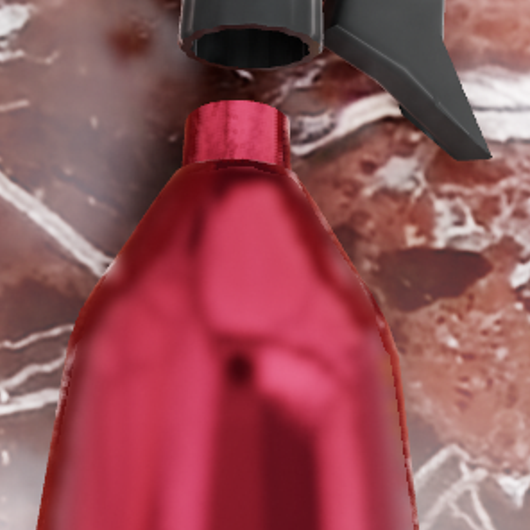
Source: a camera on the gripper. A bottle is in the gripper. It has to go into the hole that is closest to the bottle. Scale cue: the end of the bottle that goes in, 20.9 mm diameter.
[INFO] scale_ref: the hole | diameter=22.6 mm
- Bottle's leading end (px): (237, 126)
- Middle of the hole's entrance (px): (249, 51)
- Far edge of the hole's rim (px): (248, 68)
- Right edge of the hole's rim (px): (310, 52)
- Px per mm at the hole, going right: 5.2
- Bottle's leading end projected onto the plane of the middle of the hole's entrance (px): (240, 59)
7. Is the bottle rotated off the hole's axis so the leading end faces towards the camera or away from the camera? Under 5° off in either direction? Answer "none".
Away
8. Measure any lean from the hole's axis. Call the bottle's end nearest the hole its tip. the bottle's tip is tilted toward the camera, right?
no
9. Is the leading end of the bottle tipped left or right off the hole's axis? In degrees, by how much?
Left, 1°
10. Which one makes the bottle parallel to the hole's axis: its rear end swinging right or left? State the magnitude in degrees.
Left, 1°
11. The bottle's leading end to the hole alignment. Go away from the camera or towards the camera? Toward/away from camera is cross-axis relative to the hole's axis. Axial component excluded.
Towards
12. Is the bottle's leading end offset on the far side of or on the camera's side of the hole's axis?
Far side
